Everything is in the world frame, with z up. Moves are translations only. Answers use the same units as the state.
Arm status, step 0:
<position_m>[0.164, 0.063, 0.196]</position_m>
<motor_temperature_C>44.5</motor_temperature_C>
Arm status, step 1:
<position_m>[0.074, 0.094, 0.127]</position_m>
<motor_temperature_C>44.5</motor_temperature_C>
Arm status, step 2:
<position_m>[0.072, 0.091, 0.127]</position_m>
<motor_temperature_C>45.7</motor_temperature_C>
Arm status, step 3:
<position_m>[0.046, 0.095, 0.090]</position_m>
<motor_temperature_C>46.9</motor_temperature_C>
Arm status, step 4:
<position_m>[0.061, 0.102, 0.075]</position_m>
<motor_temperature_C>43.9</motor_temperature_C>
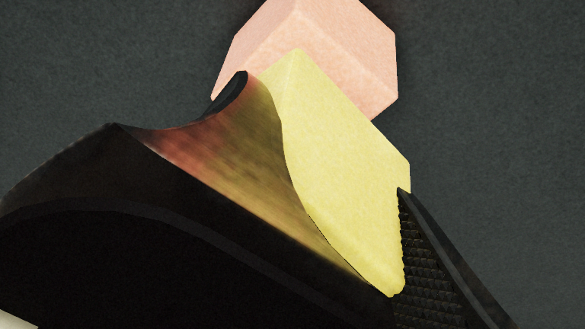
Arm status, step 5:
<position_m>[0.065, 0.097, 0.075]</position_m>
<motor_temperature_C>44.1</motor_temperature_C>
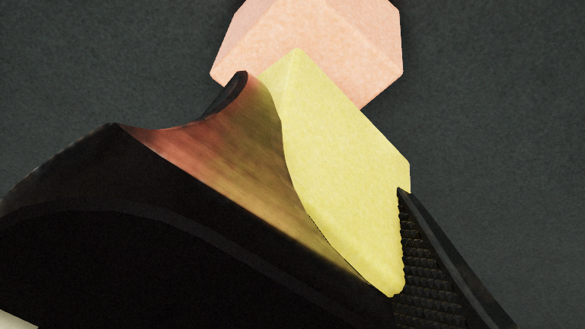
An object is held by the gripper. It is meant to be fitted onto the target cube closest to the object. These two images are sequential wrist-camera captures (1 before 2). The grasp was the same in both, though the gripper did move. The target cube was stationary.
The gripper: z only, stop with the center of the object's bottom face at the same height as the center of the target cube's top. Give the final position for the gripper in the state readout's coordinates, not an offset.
[0.065, 0.097, 0.046]
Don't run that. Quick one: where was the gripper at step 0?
[0.164, 0.063, 0.196]
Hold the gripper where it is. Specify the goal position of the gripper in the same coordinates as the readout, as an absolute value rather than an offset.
[0.065, 0.097, 0.075]
